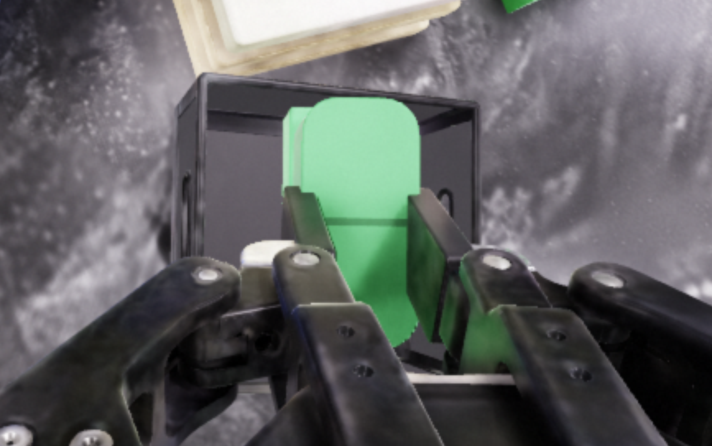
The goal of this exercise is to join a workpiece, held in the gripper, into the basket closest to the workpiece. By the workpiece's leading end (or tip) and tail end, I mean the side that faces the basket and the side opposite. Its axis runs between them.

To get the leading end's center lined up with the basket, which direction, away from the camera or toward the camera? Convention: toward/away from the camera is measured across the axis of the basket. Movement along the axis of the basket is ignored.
Away

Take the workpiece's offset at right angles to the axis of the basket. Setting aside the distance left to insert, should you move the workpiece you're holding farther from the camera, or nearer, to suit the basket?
Farther

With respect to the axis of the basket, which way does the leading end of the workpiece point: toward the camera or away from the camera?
Away

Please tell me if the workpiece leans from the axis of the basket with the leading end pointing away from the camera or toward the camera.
Away
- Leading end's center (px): (334, 225)
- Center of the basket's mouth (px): (347, 238)
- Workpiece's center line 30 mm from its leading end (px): (355, 222)
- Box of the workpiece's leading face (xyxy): [280, 118, 386, 333]
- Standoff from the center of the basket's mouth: 0.037 m
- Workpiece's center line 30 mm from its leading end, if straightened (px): (382, 221)
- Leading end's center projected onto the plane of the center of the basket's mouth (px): (290, 228)
